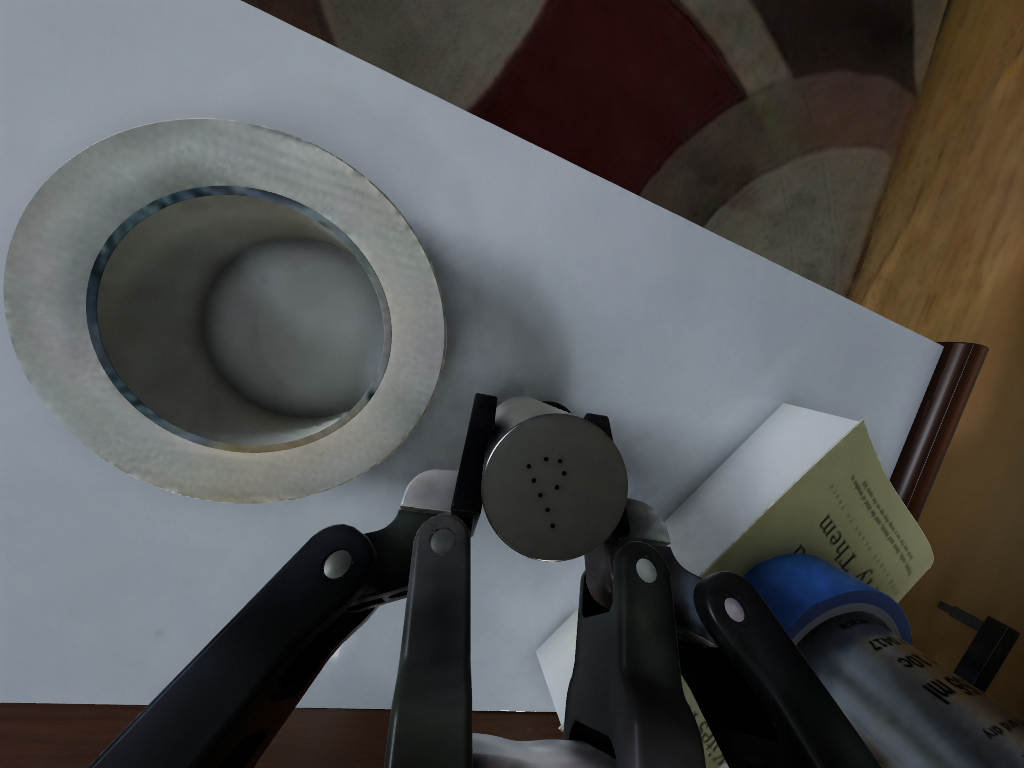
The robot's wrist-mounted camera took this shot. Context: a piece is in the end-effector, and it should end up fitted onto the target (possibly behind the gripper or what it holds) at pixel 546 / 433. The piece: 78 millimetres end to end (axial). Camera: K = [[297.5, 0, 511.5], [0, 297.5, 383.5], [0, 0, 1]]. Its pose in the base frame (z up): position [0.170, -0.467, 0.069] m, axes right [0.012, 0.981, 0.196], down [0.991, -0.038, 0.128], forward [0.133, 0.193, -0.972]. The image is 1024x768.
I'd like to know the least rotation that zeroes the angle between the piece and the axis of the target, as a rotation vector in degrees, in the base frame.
[-8, 7, 0]

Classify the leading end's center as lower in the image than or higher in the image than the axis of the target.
higher

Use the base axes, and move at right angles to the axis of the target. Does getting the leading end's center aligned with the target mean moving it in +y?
yes

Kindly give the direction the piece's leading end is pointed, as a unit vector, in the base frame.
[0.13, 0.13, -0.98]

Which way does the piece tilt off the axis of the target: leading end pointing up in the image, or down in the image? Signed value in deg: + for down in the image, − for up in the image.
7

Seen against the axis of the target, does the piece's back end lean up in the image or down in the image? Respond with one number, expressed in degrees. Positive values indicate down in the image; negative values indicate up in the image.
-7
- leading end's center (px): (521, 429)
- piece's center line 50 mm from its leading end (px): (537, 455)
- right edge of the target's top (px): (577, 431)
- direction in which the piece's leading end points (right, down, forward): [-0.06, -0.01, 1.00]
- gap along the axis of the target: 8.4 mm
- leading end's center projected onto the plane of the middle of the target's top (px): (517, 425)
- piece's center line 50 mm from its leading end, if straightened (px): (558, 474)
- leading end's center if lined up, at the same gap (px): (552, 438)
